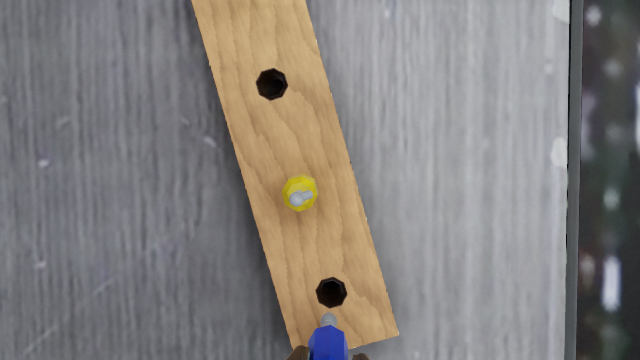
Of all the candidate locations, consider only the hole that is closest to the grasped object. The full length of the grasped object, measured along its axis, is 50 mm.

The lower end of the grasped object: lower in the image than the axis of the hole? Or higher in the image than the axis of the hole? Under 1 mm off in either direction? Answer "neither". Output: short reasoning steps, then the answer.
Leading end at [329, 314], hole at [331, 292]
Gap along the axis ≈ 16.2 mm
Pushed straight in, it lands at [328, 299]
Its miss has a component of 6.7 px down in the image
Scale that way ≈ 3.32 px/mm
Offset = 6.7 / 3.32 = 2.0 mm
=> lower
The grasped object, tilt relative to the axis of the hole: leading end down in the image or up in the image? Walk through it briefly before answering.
Leading end at [329, 314]
20 mm back along its center line: [327, 348]
If it were straight, that would be at [329, 337]
The difference has a component of 11.6 px down in the image
At about 4.09 px/mm, that's 11.6 / 4.09 = 2.8 mm
Its tail end leans asin(2.8 / 20) = 8° that way, so its leading end points up in the image
=> up
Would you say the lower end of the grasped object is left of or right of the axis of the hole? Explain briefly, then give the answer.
Leading end at [329, 314], hole at [331, 292]
Gap along the axis ≈ 16.2 mm
Pushed straight in, it lands at [328, 299]
Its miss has a component of 2.4 px left
Scale that way ≈ 3.36 px/mm
Offset = 2.4 / 3.36 = 0.7 mm
=> left
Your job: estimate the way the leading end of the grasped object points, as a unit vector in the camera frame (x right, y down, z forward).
[0.03, -0.20, 0.98]
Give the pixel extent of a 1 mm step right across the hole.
3.4
